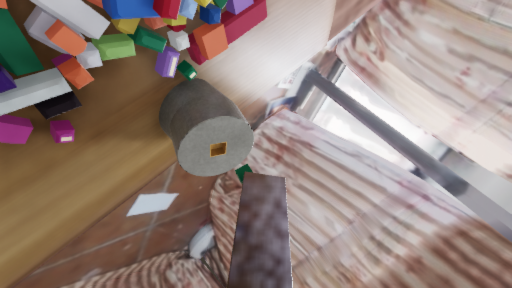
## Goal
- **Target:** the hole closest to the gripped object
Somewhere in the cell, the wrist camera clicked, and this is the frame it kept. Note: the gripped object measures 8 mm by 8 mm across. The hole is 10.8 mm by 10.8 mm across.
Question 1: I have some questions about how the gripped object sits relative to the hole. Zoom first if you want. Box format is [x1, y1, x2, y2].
[170, 80, 300, 210]
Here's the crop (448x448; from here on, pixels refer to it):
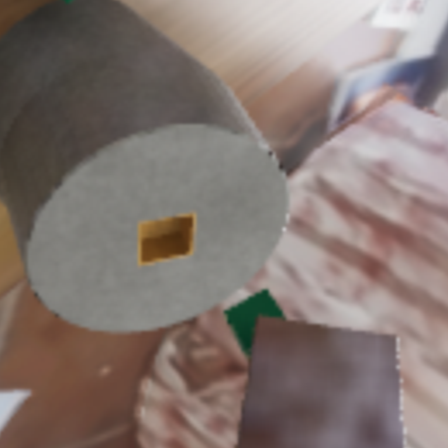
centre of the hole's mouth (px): [166, 239]
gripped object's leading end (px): [250, 313]
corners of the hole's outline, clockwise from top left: [140, 224], [193, 214], [190, 253], [139, 264]
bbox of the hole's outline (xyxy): [139, 214, 193, 264]
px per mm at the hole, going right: 5.0
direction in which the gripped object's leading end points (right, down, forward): [-0.47, -0.61, 0.64]
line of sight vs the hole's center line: 46.8°
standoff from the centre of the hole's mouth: 0.0334 m
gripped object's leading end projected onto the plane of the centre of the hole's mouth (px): [184, 187]
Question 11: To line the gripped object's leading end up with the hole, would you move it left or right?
left
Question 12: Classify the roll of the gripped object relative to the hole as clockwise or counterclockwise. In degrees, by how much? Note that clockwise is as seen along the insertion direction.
Hard to tell from this view: somewhere between 6.0° counterclockwise and 36.0° counterclockwise. I'd look again from closer, or from another side.
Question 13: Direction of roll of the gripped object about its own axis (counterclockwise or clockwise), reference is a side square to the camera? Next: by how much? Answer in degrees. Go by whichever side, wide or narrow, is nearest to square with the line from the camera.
Unclear from this view: somewhere between 13.0° clockwise and 17.0° counterclockwise. I'd look again from closer, or from another side.
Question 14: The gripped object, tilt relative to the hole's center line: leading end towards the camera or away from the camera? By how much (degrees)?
Unclear from this view: somewhere between 7.0° towards and 21.0° away. I'd look again from closer, or from another side.
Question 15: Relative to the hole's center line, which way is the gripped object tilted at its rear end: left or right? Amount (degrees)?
Can't tell exactly from this view: probably between 9.0° left and 19.0° right. I'd look again from closer, or from another side.
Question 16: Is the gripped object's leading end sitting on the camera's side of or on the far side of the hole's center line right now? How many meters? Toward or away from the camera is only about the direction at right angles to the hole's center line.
camera's side, 0.0108 m
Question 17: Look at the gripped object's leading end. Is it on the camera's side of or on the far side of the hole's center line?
camera's side
